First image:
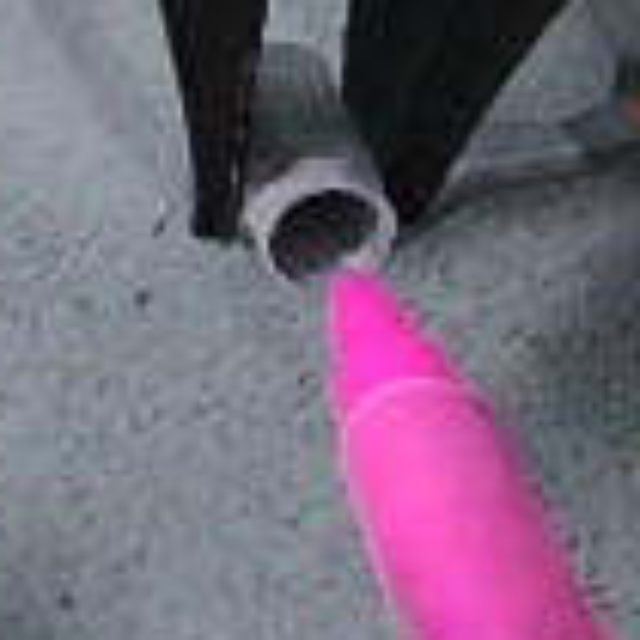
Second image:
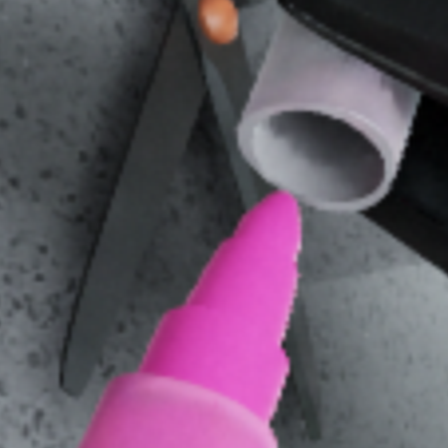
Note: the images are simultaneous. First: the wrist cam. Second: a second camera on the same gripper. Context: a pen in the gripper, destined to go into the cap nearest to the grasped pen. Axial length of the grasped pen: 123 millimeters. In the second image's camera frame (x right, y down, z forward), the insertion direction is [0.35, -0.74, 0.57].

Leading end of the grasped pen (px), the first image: [346, 274]
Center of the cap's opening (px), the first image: [326, 239]
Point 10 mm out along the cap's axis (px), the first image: [348, 294]
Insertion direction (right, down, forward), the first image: [-0.31, -0.49, 0.82]
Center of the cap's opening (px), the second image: [317, 157]
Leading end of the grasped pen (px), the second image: [285, 195]
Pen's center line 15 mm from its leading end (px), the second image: [231, 327]
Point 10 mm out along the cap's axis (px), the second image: [287, 241]
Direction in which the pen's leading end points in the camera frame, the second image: [0.38, -0.74, 0.55]
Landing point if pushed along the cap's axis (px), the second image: [297, 162]
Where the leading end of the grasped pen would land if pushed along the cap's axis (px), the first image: [338, 253]

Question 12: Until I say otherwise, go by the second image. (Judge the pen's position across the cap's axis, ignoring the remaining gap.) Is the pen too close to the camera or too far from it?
Too far

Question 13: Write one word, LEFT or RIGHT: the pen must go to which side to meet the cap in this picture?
RIGHT

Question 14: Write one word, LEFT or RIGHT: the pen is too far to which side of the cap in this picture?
LEFT

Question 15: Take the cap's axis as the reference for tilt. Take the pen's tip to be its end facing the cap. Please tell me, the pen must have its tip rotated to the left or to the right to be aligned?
To the left.

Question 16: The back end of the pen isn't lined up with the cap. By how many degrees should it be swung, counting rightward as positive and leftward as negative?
+2°

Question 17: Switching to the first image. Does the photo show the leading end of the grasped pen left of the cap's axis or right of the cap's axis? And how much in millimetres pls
0.6 mm right

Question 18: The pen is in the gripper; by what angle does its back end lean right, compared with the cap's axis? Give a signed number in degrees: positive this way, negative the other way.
0
